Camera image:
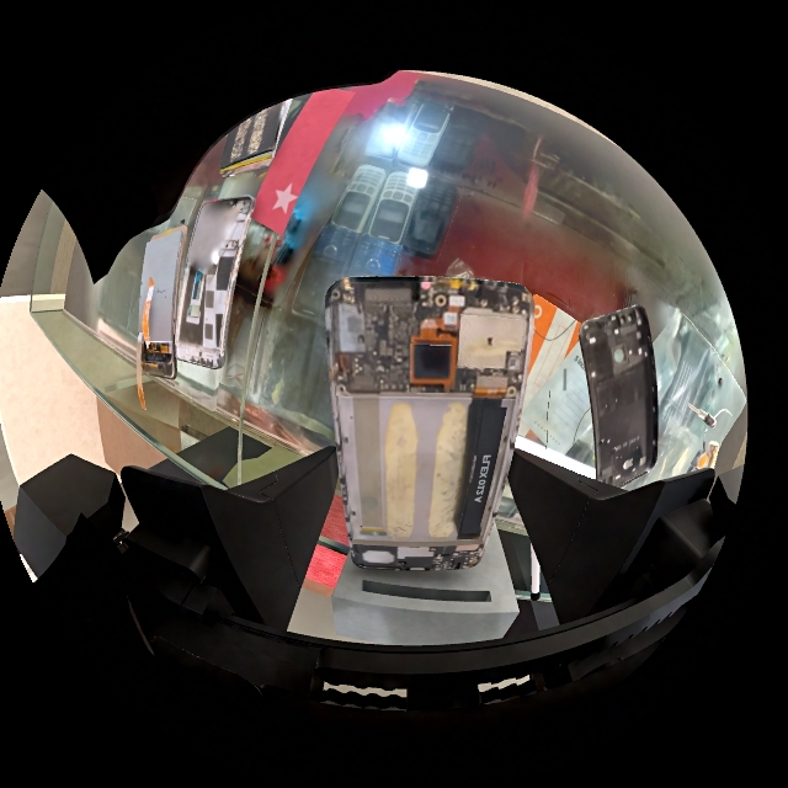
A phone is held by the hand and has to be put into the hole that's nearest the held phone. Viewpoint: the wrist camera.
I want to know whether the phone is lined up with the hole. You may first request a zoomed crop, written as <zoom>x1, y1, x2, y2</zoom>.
<zoom>120, 220, 610, 710</zoom>
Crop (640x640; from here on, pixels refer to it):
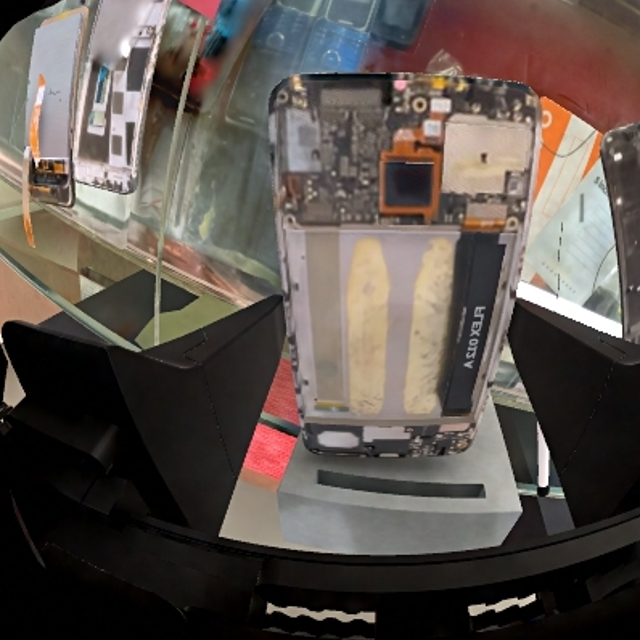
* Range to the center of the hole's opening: 16.1 cm

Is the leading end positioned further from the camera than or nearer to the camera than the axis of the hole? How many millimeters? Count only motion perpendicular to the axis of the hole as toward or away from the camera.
Further, 11.5 mm

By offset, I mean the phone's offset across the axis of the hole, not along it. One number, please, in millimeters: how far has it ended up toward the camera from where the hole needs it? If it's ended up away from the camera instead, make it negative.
-11.5 mm

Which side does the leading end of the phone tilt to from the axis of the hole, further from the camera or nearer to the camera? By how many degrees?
Further, 9 degrees

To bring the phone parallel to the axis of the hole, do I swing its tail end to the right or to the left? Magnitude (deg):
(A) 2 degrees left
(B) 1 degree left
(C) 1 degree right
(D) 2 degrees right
D

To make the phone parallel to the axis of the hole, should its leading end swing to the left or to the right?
Left
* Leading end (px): (387, 452)

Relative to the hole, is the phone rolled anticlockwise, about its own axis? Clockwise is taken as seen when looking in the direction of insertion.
Yes

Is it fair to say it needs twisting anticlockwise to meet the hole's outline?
No
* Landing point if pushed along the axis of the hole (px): (384, 464)
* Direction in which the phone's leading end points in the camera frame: [0.00, 0.94, 0.35]
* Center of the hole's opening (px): (401, 487)
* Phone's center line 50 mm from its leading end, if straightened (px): (403, 355)
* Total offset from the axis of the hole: 14.5 mm
